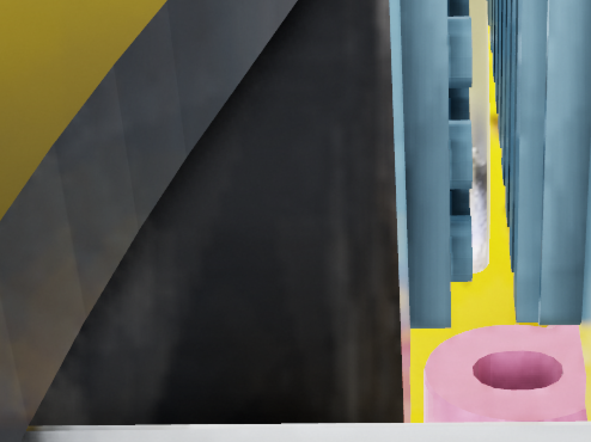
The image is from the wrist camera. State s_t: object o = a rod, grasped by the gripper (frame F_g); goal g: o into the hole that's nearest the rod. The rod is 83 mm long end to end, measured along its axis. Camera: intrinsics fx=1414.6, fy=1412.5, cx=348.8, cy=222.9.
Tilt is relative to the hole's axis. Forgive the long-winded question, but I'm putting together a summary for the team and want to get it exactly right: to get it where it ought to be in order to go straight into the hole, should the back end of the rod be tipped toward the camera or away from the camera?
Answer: Away

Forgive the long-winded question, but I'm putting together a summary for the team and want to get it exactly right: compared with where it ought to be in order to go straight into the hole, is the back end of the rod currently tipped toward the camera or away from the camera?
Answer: Toward

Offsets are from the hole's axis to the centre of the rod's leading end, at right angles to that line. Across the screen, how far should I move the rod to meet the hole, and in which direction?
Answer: 5 mm to the right

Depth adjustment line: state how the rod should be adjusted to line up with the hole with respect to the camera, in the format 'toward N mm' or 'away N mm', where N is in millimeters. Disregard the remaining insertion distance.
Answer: away 3 mm

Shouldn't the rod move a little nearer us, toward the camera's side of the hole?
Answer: No
